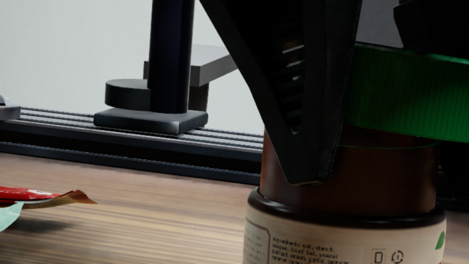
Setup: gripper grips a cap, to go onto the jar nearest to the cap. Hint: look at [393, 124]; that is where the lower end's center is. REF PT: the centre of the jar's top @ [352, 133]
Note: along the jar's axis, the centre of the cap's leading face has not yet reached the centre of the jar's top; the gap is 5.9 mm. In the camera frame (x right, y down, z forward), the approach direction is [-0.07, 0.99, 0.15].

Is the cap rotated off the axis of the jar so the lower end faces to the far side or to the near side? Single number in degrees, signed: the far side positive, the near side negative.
-4
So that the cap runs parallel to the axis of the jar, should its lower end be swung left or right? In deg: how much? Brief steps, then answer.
Lower end at [393, 124]
20 mm back along its center line: [403, 63]
If it were straight, that would be at [398, 63]
The difference has a component of 5.5 px right
At about 3.12 px/mm, that's 5.5 / 3.12 = 1.8 mm
Its upper end leans asin(1.8 / 20) = 5° that way, so its lower end points left
Answer: Right, 5°
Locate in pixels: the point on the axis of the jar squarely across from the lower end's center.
[353, 115]
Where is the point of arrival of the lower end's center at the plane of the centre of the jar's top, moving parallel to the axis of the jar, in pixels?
[391, 142]
